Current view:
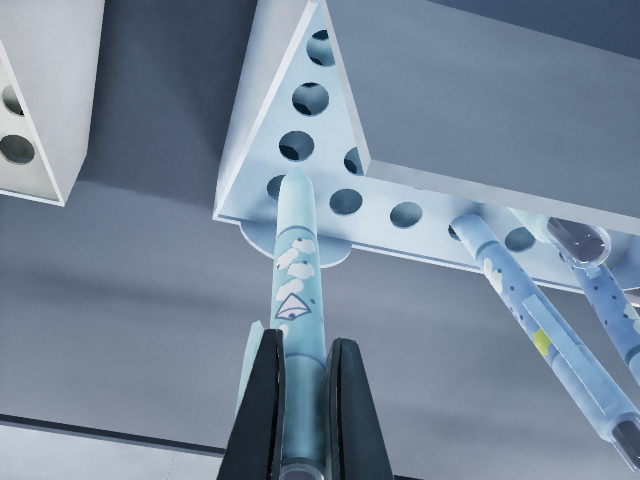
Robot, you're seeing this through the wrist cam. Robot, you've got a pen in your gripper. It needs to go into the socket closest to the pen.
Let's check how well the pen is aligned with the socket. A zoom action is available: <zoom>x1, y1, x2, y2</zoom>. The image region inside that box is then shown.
<zoom>230, 100, 380, 250</zoom>
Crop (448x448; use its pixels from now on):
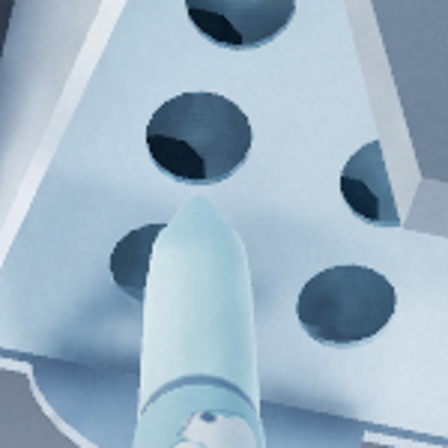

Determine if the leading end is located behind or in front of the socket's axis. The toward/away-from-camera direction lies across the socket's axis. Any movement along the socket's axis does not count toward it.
behind

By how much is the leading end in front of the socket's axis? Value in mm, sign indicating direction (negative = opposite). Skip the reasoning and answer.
-1.7

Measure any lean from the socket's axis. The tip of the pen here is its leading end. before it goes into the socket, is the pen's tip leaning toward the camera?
no

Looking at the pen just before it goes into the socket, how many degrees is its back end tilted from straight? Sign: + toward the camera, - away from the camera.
+9°

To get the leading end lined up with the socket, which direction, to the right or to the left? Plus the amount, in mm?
0.0 mm

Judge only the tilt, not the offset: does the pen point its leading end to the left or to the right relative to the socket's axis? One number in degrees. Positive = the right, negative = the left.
0

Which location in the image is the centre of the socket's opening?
x=199, y=138

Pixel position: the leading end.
x=198, y=204

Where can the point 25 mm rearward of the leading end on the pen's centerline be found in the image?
x=198, y=304

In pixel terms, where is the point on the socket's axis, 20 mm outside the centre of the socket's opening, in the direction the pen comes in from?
x=198, y=235

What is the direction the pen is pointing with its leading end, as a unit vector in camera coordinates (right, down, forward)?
[-0.03, -0.47, 0.88]

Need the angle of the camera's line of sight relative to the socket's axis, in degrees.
29

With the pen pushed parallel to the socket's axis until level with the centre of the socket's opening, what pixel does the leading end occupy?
x=198, y=151
